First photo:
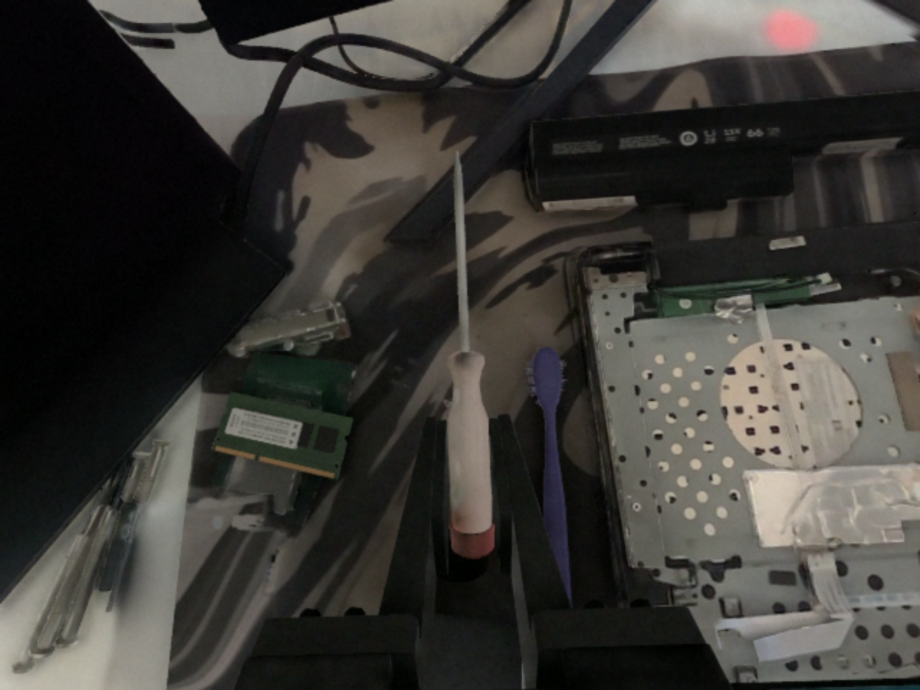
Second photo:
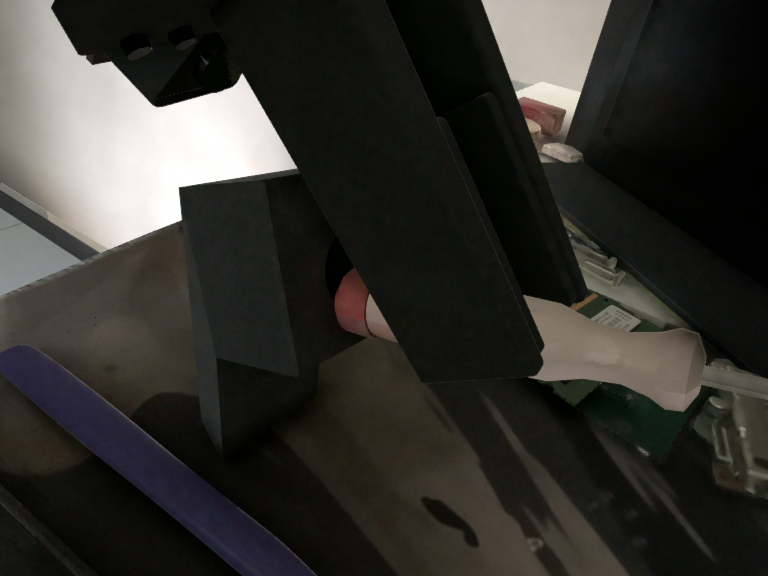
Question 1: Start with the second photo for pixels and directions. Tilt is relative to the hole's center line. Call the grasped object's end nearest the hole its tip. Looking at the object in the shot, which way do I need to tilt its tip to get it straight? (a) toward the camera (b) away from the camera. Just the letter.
b
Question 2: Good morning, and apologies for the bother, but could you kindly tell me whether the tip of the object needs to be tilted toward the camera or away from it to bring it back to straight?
Away
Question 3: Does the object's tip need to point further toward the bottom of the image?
Yes
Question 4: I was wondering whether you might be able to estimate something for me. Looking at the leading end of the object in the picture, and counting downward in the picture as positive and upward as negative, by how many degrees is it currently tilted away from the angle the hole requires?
-5°
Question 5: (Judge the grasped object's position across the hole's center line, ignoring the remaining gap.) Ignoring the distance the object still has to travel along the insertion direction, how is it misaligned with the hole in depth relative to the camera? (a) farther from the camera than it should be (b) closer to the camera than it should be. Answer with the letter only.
b
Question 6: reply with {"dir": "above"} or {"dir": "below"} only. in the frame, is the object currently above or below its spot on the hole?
{"dir": "below"}
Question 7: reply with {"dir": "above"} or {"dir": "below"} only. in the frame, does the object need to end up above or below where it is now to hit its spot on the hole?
{"dir": "above"}
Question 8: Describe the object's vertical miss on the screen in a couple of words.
Too far down
